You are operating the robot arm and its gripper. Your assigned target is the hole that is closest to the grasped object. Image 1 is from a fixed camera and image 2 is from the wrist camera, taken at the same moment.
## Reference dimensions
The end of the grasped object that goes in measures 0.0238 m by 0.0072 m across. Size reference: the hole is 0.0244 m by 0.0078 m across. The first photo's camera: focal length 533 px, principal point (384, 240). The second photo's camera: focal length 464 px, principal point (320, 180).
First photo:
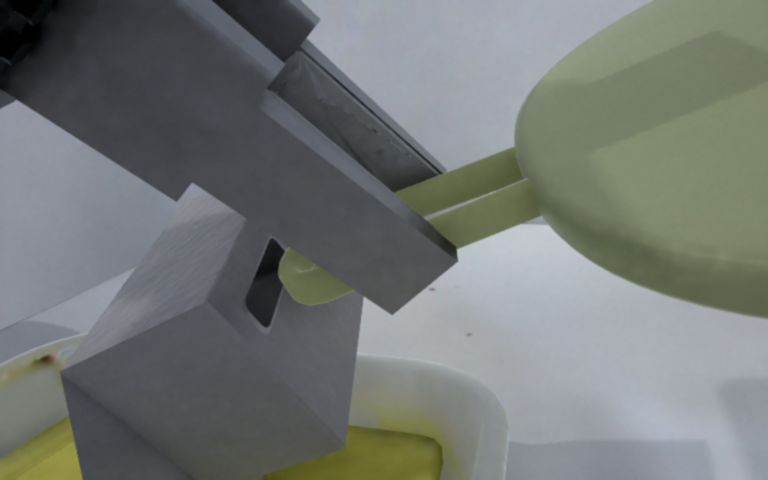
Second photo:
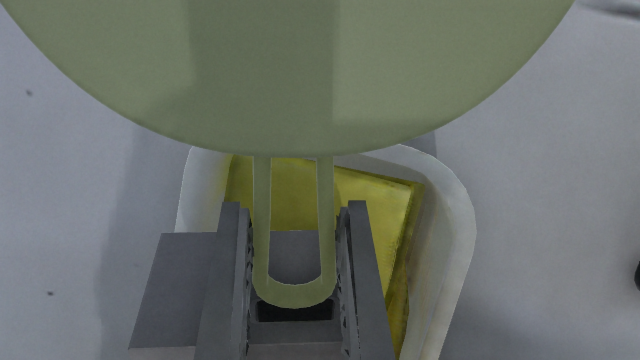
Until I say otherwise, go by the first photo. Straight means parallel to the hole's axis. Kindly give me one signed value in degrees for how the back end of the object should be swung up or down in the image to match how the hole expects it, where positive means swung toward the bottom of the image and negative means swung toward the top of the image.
-3°
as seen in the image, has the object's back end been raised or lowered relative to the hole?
it's been lowered.
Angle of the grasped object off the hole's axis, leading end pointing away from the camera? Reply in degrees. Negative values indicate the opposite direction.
-2
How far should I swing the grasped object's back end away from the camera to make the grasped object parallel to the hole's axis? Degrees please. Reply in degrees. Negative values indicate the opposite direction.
-2
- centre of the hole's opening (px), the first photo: (269, 279)
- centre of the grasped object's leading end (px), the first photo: (285, 273)
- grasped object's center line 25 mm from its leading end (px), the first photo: (391, 231)
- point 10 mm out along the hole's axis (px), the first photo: (308, 261)
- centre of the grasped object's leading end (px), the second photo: (295, 301)
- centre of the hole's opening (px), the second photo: (295, 310)
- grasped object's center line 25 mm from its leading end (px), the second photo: (294, 238)
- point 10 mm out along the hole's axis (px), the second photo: (295, 289)
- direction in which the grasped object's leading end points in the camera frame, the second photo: [-0.02, 0.82, 0.57]
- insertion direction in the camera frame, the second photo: [-0.04, 0.78, 0.63]
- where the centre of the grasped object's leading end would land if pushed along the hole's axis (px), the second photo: (295, 309)
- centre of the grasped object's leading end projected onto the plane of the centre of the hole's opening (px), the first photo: (270, 280)
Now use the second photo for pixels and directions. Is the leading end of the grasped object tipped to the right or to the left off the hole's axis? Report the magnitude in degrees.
1 deg right
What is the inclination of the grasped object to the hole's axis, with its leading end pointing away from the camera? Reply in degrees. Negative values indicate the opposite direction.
-4
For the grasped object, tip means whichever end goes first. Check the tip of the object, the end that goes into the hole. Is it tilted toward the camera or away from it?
Toward the camera
